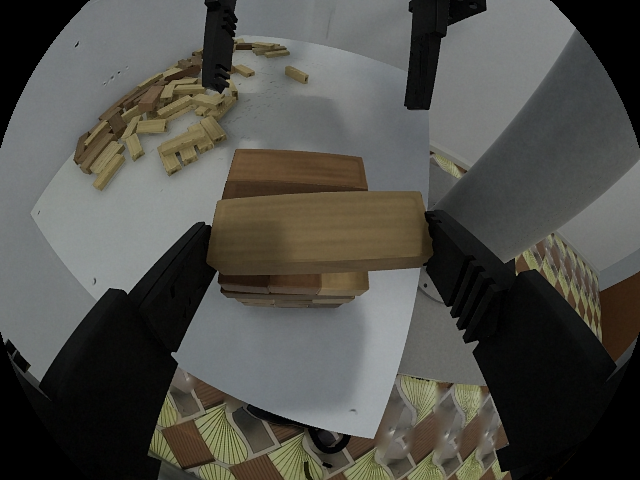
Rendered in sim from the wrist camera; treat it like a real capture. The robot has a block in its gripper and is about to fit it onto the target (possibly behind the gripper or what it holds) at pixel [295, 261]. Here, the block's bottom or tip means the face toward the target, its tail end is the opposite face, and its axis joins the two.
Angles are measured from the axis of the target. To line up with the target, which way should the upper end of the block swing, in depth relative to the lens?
Away from the lens
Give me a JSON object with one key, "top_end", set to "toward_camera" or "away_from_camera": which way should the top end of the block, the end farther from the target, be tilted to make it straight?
{"top_end": "away_from_camera"}
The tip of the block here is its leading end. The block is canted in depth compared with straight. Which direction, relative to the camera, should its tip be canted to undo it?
Toward the camera
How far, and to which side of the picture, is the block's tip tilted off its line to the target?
9.8° to the right
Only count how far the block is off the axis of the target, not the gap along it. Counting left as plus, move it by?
7.5 mm
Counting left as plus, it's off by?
-7.5 mm
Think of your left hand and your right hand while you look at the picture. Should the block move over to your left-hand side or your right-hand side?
It should move over to the left-hand side.
